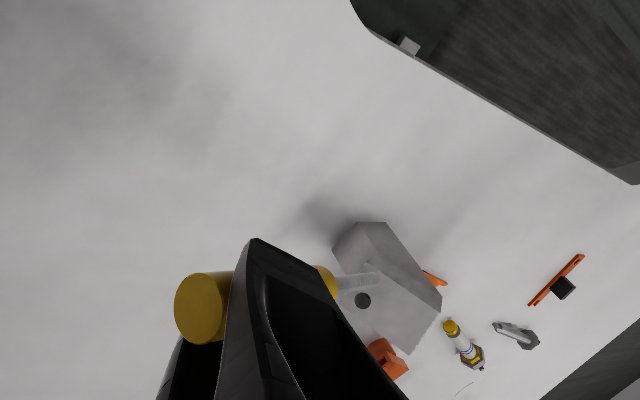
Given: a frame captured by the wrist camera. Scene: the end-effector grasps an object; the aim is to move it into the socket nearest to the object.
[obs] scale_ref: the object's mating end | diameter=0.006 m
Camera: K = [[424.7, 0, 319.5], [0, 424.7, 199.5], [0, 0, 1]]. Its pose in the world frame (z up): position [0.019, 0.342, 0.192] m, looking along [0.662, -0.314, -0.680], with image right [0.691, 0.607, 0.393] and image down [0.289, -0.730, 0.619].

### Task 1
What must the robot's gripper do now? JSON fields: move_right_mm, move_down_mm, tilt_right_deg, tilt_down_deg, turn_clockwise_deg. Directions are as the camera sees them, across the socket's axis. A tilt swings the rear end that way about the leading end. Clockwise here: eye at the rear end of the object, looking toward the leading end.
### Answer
{"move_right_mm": -9.3, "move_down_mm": 12.2, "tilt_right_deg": 13, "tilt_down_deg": 5, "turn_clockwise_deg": 0}
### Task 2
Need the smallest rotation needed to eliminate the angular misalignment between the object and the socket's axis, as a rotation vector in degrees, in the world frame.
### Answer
[-1, 12, -5]
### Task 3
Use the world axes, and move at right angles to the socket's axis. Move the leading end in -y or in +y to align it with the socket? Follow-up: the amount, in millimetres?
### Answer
-y, 15.2 mm
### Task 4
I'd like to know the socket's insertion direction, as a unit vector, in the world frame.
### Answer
[0.84, -0.13, -0.52]
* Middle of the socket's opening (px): (362, 300)
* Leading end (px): (378, 278)
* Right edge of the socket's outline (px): (371, 301)
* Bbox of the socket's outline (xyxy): [354, 292, 370, 309]
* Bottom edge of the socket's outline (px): (362, 309)
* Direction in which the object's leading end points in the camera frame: [0.50, 0.10, 0.86]
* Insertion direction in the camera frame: [0.30, 0.02, 0.95]
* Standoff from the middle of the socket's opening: 11.7 mm
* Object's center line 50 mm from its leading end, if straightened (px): (351, 304)
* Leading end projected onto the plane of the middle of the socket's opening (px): (383, 274)
